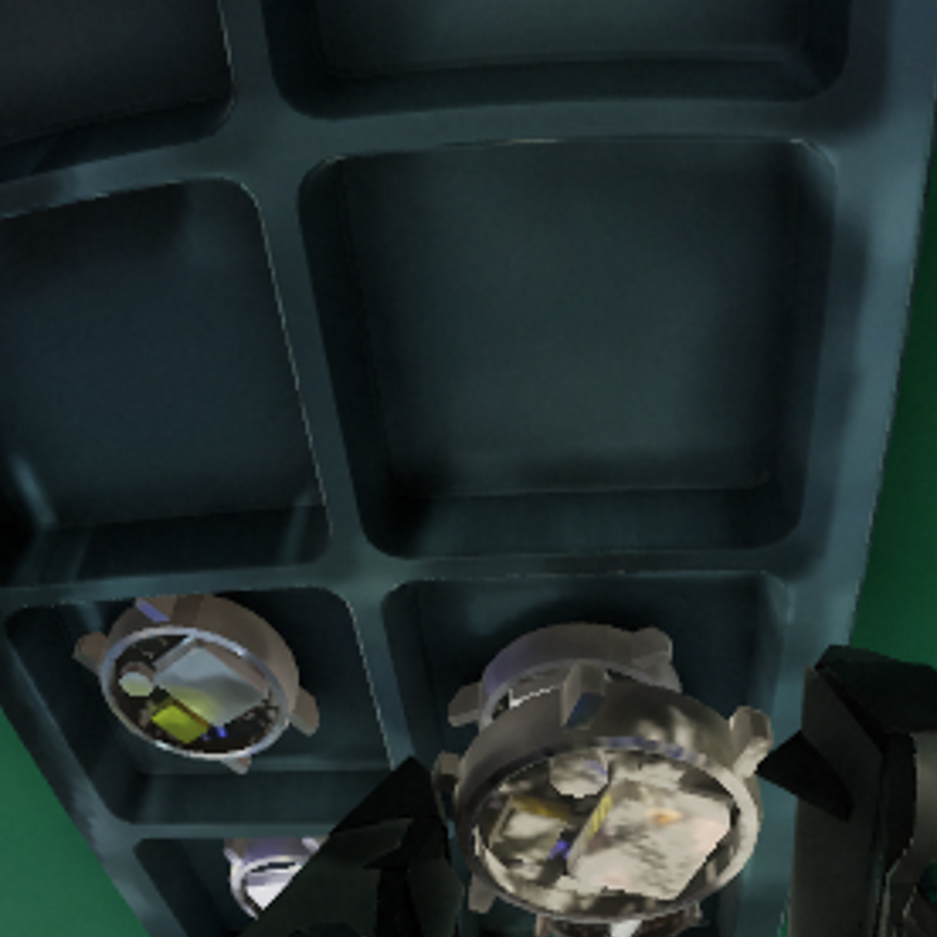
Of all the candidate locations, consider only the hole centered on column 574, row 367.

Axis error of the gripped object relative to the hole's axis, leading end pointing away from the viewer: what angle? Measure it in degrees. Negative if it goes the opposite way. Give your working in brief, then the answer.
Leading end at (606, 779)
10 mm back along its center line: (608, 842)
If it were straight, that would be at (608, 845)
The difference has a component of 2.9 px toward the viewer
At about 4.76 px/mm, that's 2.9 / 4.76 = 0.6 mm
Its tail end leans asin(0.6 / 10) = 3° that way, so its leading end points away from the viewer
So: 3
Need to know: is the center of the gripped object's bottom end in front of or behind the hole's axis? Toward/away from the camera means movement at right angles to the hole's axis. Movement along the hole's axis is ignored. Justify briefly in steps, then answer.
Leading end at (606, 779), hole at (574, 367)
Gap along the axis ≈ 38.9 mm
Pushed straight in, it lands at (599, 574)
Its miss has a component of 207.4 px away from the viewer
Scale that way ≈ 5.82 px/mm
Offset = 207.4 / 5.82 = 35.6 mm
So: behind
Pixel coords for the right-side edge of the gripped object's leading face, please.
(749, 775)
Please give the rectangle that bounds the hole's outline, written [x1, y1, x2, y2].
[291, 141, 838, 559]
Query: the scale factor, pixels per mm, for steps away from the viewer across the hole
6.7
